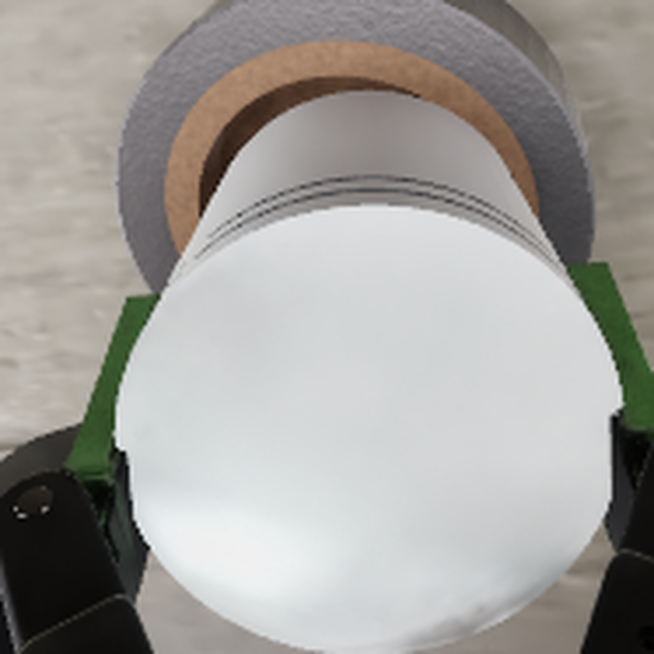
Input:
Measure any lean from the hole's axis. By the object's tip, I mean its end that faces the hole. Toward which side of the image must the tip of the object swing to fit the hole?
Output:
Right
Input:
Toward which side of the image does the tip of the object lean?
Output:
Left
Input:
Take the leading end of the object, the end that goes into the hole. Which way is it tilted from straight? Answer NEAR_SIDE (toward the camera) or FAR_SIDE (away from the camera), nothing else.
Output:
FAR_SIDE
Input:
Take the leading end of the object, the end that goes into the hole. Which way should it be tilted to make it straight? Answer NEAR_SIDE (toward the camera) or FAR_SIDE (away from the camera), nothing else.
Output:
NEAR_SIDE
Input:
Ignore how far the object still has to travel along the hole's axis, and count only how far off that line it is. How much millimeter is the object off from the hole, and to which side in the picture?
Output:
6 mm to the right
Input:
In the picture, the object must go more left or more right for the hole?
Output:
More left
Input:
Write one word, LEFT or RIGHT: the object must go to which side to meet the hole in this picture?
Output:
LEFT
